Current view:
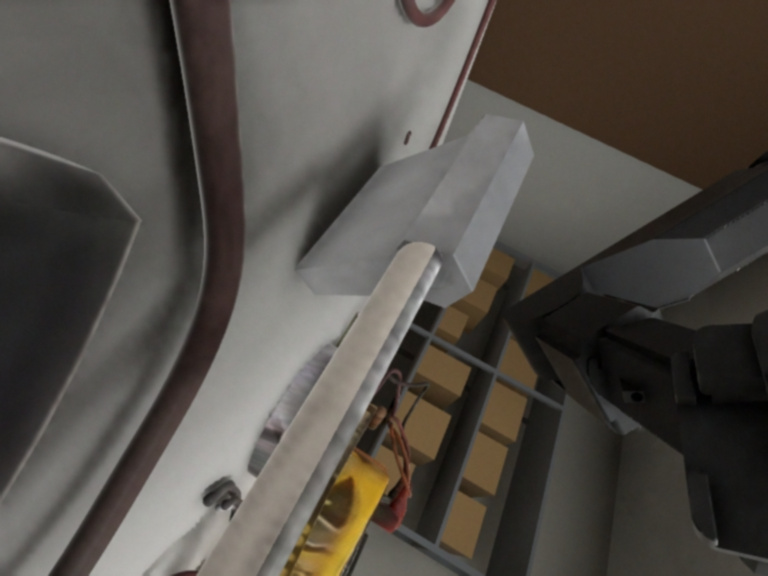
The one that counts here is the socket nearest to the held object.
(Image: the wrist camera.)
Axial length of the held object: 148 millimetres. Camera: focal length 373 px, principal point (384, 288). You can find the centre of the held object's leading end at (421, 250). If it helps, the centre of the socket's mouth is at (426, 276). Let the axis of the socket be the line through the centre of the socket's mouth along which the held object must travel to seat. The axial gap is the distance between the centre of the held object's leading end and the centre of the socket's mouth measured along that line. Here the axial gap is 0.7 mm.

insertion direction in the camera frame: [0.45, -0.72, 0.53]
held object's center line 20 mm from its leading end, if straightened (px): (373, 331)
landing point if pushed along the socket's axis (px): (422, 248)
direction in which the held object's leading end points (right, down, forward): [0.44, -0.72, 0.54]
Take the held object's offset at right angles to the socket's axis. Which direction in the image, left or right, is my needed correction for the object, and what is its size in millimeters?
Right, 3.4 mm
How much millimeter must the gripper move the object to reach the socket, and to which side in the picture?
3.4 mm to the right
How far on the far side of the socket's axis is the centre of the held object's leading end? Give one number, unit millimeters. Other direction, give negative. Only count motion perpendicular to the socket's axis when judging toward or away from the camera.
-7.3
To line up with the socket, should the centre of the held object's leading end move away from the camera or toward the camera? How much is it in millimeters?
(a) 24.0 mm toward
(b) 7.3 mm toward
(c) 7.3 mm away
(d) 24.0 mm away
c
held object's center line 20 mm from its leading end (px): (374, 331)
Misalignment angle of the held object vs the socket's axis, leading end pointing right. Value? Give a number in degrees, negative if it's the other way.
-1
